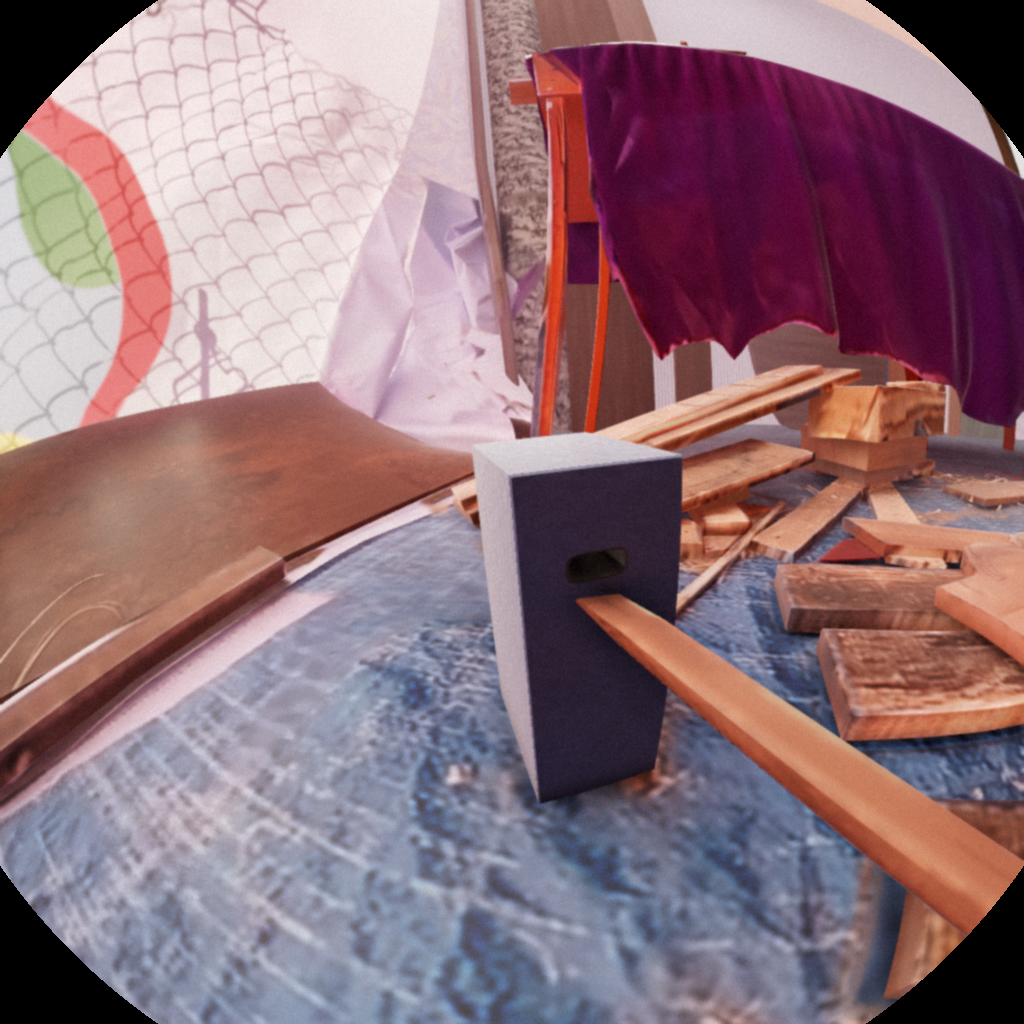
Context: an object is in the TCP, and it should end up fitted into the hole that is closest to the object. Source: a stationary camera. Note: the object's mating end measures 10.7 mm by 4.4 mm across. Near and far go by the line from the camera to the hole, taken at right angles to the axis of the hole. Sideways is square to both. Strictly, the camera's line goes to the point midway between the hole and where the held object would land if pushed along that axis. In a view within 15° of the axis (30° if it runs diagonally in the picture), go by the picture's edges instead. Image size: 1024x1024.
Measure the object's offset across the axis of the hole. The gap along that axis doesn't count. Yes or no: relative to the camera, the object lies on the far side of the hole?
Yes
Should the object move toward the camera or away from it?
toward
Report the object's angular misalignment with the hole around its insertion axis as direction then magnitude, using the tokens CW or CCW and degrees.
CW 12
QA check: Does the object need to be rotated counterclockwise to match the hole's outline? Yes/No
Yes
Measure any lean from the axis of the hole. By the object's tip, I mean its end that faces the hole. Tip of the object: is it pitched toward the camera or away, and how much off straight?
Toward, 8°
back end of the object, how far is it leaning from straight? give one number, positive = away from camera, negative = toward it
+8°
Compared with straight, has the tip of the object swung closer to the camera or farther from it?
closer
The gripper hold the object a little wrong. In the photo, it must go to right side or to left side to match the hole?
Right side
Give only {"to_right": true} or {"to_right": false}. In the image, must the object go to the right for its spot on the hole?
{"to_right": true}
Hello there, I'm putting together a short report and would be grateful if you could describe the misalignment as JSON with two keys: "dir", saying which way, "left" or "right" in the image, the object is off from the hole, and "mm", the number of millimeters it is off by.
{"dir": "left", "mm": 4.3}
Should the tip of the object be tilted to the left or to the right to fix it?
The tip should be tilted to the right.
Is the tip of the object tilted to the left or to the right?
The tip is tilted to the left.
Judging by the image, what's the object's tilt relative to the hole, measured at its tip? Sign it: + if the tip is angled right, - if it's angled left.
-6°
